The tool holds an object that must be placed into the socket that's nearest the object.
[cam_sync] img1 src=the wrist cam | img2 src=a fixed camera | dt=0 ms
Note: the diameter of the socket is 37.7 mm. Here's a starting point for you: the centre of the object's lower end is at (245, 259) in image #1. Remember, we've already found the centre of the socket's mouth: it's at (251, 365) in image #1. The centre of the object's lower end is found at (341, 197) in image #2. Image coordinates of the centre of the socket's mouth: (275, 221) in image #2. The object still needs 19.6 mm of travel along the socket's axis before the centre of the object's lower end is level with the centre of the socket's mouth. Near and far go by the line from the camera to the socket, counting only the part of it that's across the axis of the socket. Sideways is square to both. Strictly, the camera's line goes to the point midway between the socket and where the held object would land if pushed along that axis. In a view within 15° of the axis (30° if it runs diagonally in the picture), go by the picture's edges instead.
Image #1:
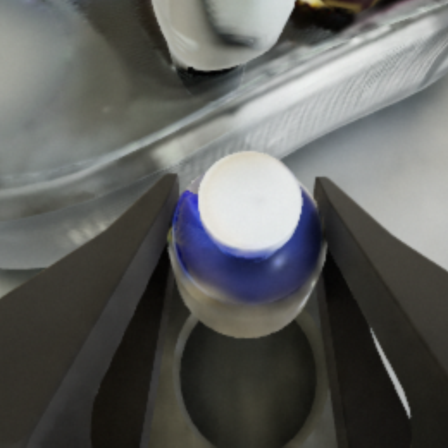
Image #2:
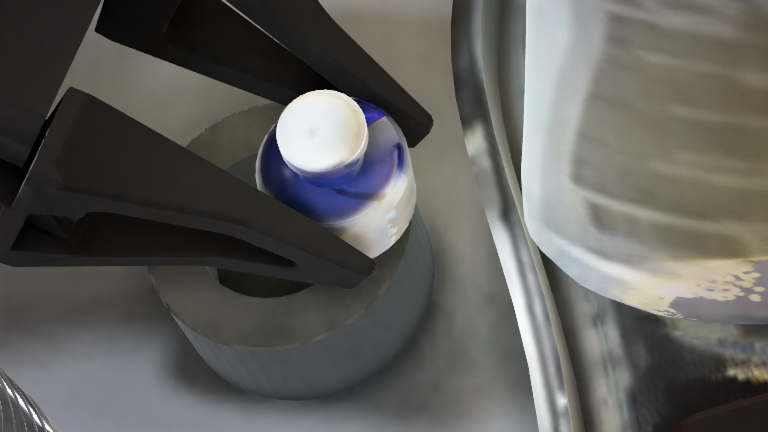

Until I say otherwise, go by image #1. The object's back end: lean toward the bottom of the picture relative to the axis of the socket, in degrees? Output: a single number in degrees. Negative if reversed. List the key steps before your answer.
Lower end at (245, 259)
30 mm back along its center line: (252, 204)
If it were straight, that would be at (250, 217)
The difference has a component of 12.8 px toward the top of the picture
At about 5.43 px/mm, that's 12.8 / 5.43 = 2.4 mm
Its back end leans asin(2.4 / 30) = 5° that way, so its lower end points toward the bottom of the picture
=> -5
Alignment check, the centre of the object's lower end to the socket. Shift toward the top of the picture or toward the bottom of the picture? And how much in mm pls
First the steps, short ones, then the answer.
Lower end at (245, 259), socket at (251, 365)
Gap along the axis ≈ 19.6 mm
Pushed straight in, it lands at (242, 278)
Its miss has a component of 86.6 px toward the top of the picture
Scale that way ≈ 4.39 px/mm
Offset = 86.6 / 4.39 = 19.7 mm
=> 19.7 mm down
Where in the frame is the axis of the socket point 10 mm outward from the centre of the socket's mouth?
(253, 362)
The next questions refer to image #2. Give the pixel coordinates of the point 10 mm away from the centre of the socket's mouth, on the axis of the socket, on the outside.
(265, 202)
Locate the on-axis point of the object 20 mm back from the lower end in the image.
(328, 158)
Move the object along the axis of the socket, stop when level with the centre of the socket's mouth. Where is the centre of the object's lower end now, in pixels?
(359, 234)
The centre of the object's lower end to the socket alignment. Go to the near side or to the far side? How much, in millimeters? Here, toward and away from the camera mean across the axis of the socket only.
12.5 mm to the far side
